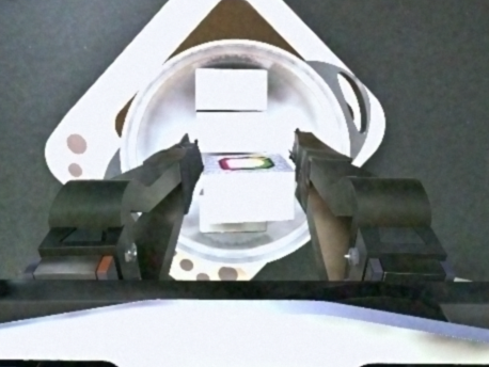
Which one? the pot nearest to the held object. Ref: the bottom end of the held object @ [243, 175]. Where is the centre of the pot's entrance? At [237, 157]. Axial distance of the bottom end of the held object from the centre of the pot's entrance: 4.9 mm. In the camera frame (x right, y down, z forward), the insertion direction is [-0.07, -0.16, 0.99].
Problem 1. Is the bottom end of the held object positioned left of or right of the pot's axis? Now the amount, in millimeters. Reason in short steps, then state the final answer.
Leading end at [243, 175], pot at [237, 157]
Gap along the axis ≈ 4.9 mm
Pushed straight in, it lands at [242, 174]
Its miss has a component of 5.6 px right
Scale that way ≈ 2.0 px/mm
Offset = 5.6 / 2.0 = 2.8 mm
Final answer: 2.8 mm right

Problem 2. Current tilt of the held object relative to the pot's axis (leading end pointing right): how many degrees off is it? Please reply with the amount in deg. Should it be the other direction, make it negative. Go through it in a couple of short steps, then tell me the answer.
Leading end at [243, 175]
50 mm back along its center line: [255, 209]
If it were straight, that would be at [252, 197]
The difference has a component of 2.9 px right
At about 2.68 px/mm, that's 2.9 / 2.68 = 1.1 mm
Its rear end leans asin(1.1 / 50) = 1° that way, so its leading end points left
Final answer: -1

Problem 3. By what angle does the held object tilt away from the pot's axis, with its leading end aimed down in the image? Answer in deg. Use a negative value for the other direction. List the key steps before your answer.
Leading end at [243, 175]
50 mm back along its center line: [255, 209]
If it were straight, that would be at [252, 197]
The difference has a component of 11.7 px down in the image
At about 2.62 px/mm, that's 11.7 / 2.62 = 4.5 mm
Its rear end leans asin(4.5 / 50) = 5° that way, so its leading end points up in the image
Final answer: -5

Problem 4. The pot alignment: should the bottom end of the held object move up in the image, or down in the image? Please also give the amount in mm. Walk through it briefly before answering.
Leading end at [243, 175], pot at [237, 157]
Gap along the axis ≈ 4.9 mm
Pushed straight in, it lands at [242, 174]
Its miss has a component of 16.1 px down in the image
Scale that way ≈ 1.99 px/mm
Offset = 16.1 / 1.99 = 8.1 mm
Final answer: 8.1 mm up

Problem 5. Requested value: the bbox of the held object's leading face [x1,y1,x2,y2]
[205, 153, 280, 197]

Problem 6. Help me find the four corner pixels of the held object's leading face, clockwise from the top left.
[205, 155], [280, 153], [280, 194], [206, 197]

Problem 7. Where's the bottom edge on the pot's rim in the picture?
[237, 264]

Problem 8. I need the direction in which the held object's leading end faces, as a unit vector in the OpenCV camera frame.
[-0.09, -0.24, 0.97]

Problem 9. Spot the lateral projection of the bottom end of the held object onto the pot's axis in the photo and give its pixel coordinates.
[237, 159]
